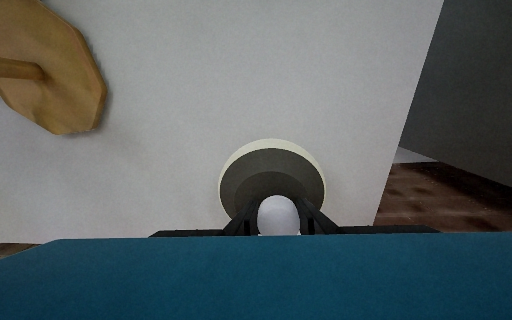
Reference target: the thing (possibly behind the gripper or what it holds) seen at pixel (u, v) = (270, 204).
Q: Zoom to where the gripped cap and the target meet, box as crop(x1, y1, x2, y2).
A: crop(180, 100, 340, 260)
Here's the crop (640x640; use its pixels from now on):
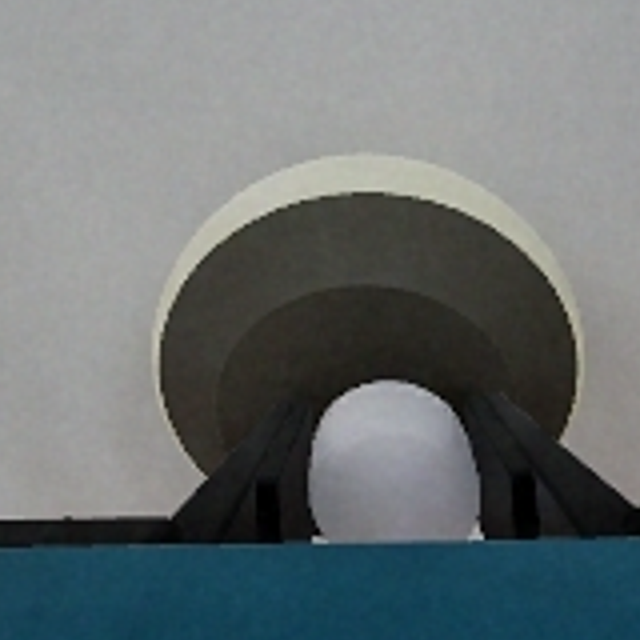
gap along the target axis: 16.5 mm
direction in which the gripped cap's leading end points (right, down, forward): [0.10, -0.18, 0.98]
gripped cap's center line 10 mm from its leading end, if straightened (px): [393, 489]
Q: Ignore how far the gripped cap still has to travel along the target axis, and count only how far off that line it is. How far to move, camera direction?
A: 4.9 mm away from the camera.
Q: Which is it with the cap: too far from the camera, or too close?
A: Too close to the camera, 4.9 mm.
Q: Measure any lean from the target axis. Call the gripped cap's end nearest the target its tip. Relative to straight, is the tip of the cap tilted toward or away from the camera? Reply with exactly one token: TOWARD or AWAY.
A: AWAY
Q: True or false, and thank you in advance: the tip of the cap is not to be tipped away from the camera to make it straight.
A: True
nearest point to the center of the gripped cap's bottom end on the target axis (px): [365, 471]
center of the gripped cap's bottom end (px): [390, 451]
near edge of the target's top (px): [353, 282]
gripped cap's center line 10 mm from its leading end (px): [392, 480]
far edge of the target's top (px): [371, 532]
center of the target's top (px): [363, 419]
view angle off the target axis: 39 deg
